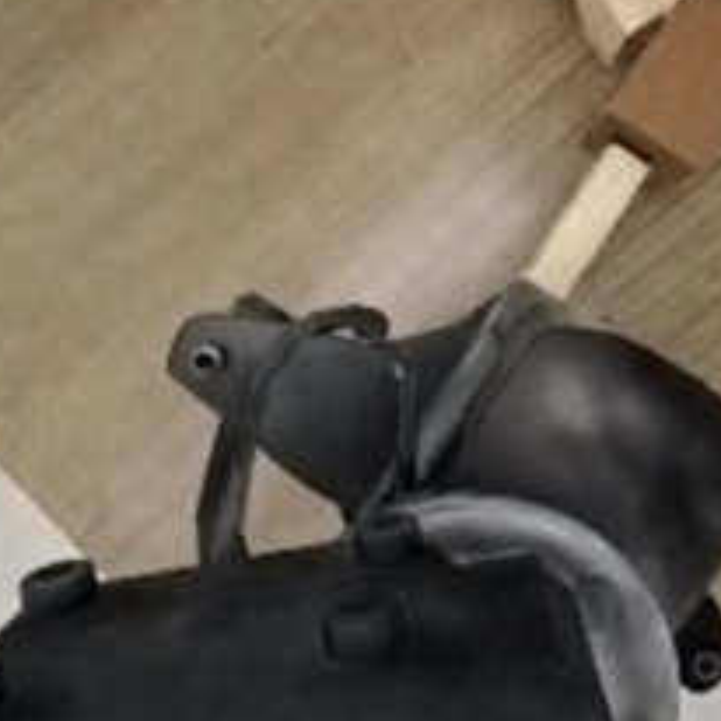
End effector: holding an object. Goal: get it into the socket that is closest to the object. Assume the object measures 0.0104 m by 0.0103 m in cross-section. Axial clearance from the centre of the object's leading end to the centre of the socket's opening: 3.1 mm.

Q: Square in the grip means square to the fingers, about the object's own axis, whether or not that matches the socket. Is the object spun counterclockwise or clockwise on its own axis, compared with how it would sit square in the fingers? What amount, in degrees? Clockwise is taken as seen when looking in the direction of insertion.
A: Unclear from this view: probably between 12° clockwise and 26° counterclockwise. A closer look or another angle would help.

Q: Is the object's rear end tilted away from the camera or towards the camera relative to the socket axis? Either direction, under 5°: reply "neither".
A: neither

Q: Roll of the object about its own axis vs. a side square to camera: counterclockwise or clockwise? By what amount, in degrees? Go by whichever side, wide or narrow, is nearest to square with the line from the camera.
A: Hard to tell from this view: probably between 23° clockwise and 15° counterclockwise. I'd look again from closer, or from another side.

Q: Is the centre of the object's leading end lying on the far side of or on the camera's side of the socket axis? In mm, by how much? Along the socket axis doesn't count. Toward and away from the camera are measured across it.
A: Hard to tell from this view: probably between 14.0 mm to the camera's side and 2.0 mm to the far side. A closer look or another angle would help.

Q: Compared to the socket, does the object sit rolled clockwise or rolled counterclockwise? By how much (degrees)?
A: Hard to tell from this view: probably between 23° clockwise and 15° counterclockwise. A closer look or another angle would help.

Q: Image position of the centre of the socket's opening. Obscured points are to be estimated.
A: [631, 149]

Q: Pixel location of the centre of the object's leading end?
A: [627, 158]

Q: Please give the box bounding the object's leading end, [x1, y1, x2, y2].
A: [604, 142, 651, 172]

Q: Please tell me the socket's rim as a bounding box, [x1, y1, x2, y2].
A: [607, 132, 655, 165]

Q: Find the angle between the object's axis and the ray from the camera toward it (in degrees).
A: 76°

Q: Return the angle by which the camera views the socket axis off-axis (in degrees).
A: 77°

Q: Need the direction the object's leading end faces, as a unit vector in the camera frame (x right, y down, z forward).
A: [0.55, -0.84, 0.01]

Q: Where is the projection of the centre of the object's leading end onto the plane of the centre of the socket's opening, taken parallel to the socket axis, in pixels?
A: [634, 147]

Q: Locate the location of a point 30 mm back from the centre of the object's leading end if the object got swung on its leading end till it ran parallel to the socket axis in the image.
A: [558, 264]
